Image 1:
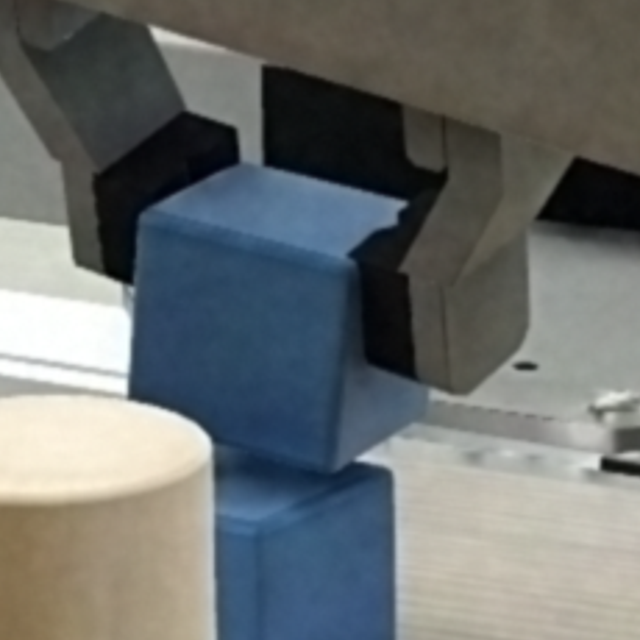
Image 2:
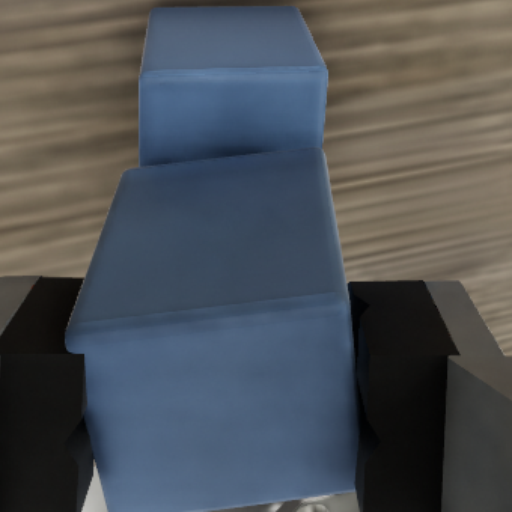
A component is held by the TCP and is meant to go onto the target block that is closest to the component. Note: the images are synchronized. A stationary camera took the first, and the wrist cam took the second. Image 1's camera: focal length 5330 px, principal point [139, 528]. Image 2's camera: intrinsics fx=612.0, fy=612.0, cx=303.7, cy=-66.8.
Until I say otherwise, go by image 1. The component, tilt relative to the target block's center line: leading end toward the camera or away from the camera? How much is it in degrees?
away, 3.3°

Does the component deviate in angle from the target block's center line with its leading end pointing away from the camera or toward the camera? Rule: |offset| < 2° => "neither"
away

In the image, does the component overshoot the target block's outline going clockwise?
No.

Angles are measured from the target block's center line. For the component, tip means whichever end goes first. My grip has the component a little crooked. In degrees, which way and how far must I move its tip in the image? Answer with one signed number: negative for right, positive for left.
-6.4°

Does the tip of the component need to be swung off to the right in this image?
Yes.

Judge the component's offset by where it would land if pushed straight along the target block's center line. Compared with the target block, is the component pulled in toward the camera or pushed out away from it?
Pushed out

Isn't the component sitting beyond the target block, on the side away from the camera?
Yes

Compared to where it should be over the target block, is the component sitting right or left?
right

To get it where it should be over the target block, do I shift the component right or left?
left

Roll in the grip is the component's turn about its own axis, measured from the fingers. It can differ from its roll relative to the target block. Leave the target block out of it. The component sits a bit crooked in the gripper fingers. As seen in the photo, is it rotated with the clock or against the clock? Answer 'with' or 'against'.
against

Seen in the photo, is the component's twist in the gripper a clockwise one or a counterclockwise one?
It's a counterclockwise twist.
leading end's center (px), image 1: [277, 419]
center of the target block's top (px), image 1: [235, 475]
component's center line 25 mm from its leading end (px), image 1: [296, 229]
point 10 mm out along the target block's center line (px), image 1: [233, 397]
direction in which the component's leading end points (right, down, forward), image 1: [-0.09, 0.92, 0.37]
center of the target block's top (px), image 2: [233, 159]
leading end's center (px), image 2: [234, 233]
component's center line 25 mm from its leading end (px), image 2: [221, 401]
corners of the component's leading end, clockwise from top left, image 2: [119, 165], [324, 141], [340, 295], [152, 318]
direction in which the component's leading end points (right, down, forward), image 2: [-0.05, -0.27, 0.96]
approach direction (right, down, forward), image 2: [-0.18, -0.26, 0.95]
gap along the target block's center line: 5 mm
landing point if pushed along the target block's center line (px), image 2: [232, 211]
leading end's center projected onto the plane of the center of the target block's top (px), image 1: [277, 455]

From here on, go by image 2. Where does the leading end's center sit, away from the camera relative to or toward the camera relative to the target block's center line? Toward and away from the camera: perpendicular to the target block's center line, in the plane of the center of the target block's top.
away

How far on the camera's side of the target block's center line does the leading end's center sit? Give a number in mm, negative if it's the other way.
-9

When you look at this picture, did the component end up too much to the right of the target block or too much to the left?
left

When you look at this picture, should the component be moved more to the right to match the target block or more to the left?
right
